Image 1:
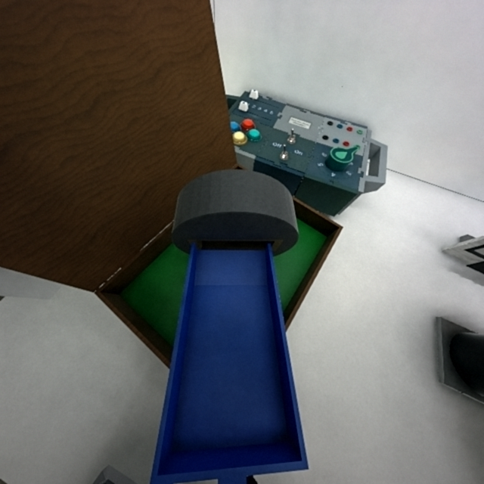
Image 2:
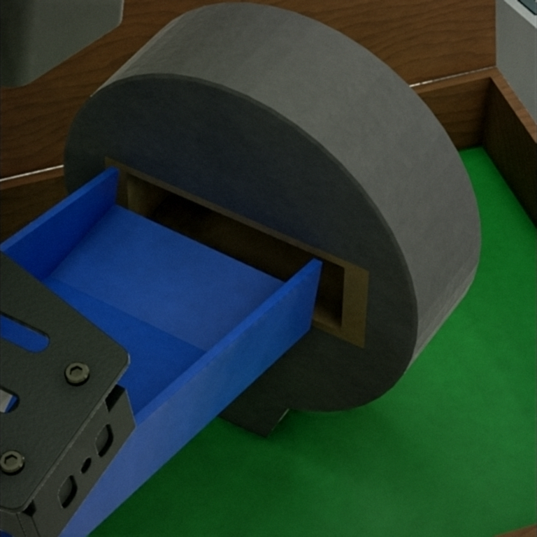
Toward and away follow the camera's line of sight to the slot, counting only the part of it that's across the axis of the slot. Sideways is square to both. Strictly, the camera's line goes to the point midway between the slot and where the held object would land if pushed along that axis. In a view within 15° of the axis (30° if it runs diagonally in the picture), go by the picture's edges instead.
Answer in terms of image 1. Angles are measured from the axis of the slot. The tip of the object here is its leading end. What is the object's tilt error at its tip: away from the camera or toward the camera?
The tip is off by 12.2° away from the camera.
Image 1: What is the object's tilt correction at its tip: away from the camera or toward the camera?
The tip needs 12.2° toward the camera.
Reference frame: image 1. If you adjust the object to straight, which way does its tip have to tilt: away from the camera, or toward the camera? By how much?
Toward the camera, 12.2 degrees
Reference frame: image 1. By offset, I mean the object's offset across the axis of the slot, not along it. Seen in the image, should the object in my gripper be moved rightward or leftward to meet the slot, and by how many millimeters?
Rightward, 4.6 mm
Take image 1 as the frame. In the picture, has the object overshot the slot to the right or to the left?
It has overshot to the left.
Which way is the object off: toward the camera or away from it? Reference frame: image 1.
Toward the camera, 5.1 mm.
